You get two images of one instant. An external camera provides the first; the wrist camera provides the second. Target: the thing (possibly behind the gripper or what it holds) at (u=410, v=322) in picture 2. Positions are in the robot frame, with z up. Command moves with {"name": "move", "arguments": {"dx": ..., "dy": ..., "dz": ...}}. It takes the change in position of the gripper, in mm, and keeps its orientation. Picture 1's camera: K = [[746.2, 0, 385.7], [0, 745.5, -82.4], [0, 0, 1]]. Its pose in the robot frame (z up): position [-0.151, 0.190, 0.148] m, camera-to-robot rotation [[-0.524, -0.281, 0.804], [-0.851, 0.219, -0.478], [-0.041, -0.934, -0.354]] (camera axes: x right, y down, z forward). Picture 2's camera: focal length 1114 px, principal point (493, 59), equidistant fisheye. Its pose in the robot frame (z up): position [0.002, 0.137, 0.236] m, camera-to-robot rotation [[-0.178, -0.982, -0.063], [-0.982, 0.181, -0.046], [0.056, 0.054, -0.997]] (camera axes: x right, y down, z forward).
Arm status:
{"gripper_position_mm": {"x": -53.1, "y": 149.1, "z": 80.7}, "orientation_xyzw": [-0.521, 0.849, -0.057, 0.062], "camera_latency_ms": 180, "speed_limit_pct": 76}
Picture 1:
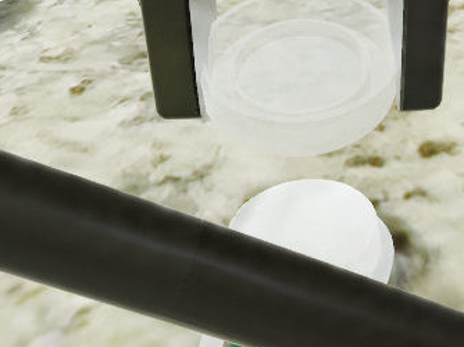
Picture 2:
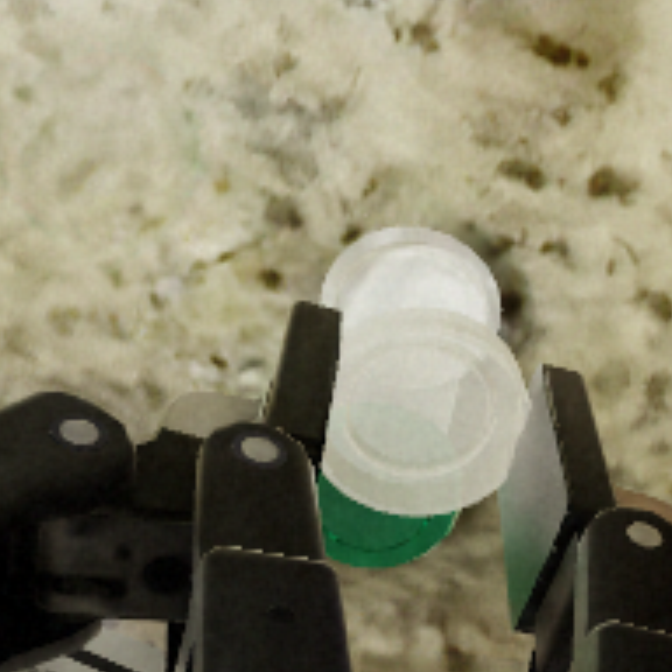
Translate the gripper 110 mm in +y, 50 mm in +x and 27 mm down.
{"name": "move", "arguments": {"dx": 50.0, "dy": 110.0, "dz": -27.0}}

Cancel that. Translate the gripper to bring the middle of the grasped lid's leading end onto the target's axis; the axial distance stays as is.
{"name": "move", "arguments": {"dx": 3.0, "dy": 1.1, "dz": 0.0}}
